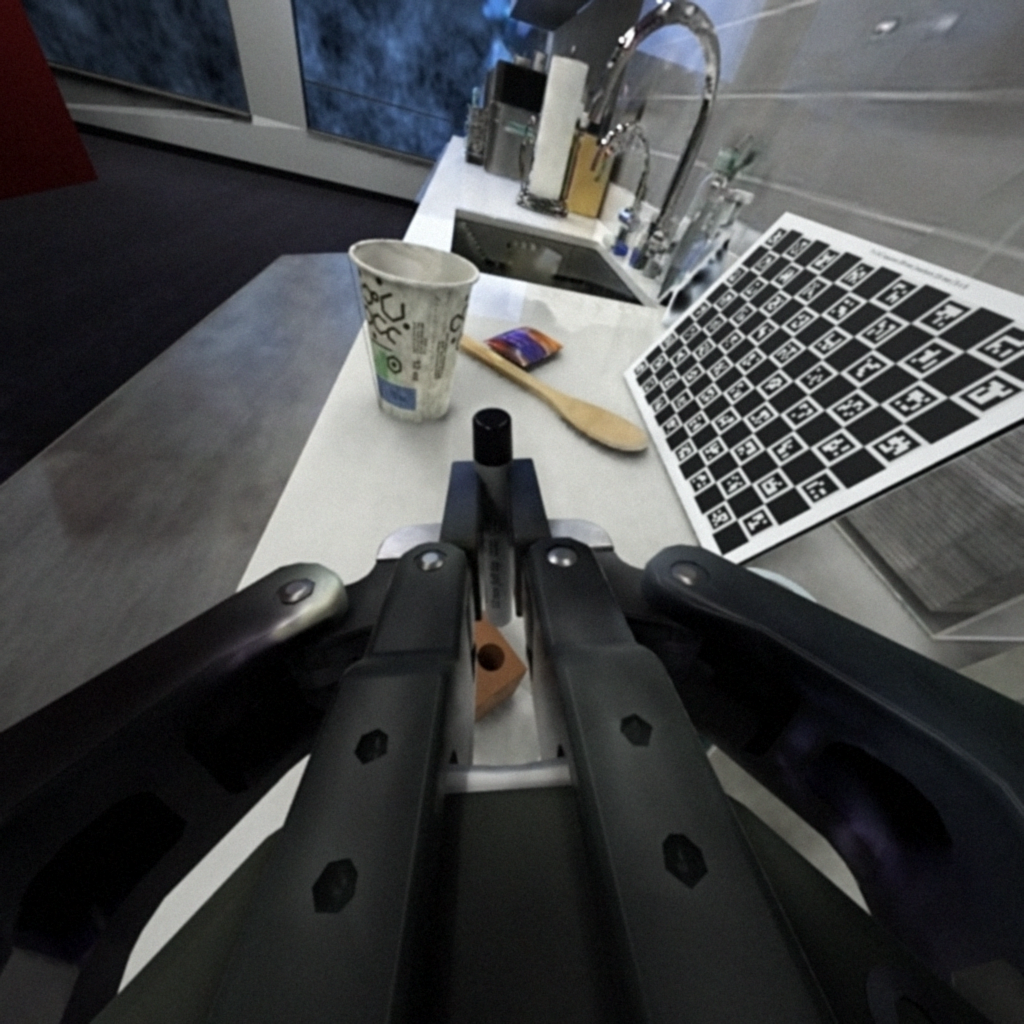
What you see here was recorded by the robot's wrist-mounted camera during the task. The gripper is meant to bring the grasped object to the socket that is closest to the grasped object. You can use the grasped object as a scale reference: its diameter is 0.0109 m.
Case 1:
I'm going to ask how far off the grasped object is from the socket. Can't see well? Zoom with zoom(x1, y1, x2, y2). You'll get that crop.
zoom(390, 520, 560, 690)
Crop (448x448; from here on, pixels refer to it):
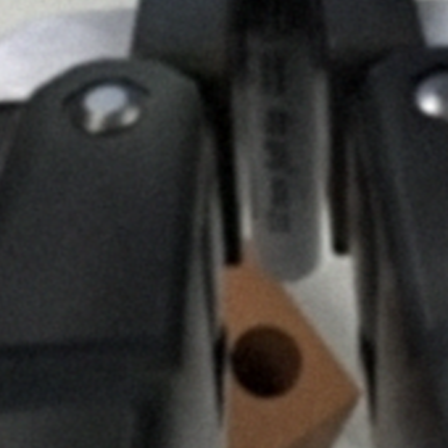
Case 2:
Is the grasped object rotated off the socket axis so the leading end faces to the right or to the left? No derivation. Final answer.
right
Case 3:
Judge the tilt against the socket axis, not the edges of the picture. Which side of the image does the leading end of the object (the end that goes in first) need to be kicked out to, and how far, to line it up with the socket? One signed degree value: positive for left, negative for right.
10°
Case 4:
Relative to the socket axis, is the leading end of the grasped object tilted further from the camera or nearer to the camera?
further
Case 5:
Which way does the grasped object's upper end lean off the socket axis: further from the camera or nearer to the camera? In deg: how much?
4 deg nearer
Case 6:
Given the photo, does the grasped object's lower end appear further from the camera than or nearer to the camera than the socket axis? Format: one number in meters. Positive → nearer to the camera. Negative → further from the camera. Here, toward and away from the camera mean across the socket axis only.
-0.003
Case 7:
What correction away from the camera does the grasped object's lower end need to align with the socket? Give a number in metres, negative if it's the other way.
-0.003
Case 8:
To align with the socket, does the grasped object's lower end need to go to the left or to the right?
right
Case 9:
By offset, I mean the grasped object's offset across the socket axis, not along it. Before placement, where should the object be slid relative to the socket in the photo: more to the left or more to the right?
It should be slid more to the right.
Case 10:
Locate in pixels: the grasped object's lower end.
(287, 248)
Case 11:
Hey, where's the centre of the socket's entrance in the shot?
(266, 360)
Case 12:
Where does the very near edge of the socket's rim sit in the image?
(253, 395)
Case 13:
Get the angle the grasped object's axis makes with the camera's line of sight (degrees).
29
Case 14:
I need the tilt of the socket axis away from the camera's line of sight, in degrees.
24
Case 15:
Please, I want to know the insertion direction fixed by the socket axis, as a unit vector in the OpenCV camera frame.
[-0.20, 0.68, 0.71]
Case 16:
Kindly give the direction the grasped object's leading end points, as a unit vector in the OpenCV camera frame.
[-0.01, 0.69, 0.72]
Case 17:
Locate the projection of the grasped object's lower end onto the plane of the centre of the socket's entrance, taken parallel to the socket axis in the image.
(255, 338)
